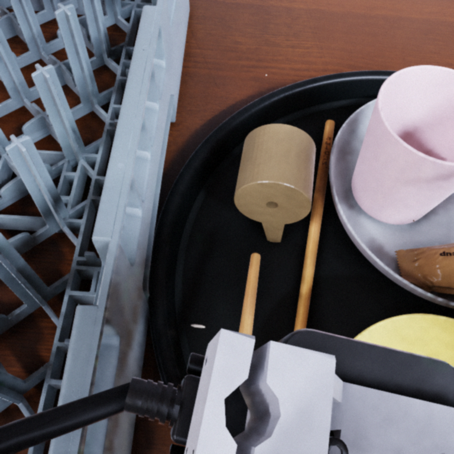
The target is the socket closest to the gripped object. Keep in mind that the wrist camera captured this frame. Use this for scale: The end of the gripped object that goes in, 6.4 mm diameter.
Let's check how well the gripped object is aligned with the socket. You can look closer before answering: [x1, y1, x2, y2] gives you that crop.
[210, 190, 340, 320]
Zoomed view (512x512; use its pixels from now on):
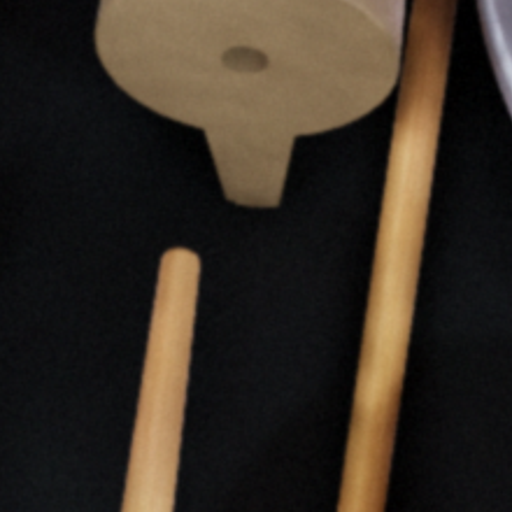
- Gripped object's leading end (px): [181, 255]
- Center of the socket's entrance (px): [244, 59]
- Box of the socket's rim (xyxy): [220, 46, 268, 73]
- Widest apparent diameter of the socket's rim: 49 px
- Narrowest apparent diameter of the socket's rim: 26 px
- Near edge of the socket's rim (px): [246, 46]
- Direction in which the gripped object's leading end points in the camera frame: [0.15, -0.79, 0.60]
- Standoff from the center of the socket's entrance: 33.0 mm
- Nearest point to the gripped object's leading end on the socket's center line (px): [219, 253]
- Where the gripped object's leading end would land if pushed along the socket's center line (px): [209, 63]
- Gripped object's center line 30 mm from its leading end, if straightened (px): [152, 453]
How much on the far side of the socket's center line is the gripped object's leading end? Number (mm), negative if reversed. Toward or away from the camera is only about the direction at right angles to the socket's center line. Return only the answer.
2.3
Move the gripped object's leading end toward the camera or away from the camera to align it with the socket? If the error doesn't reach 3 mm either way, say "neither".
neither
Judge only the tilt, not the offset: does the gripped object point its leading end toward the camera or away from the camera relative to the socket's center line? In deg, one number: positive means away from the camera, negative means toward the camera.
7
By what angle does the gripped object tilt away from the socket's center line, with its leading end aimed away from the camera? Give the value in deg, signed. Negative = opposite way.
7
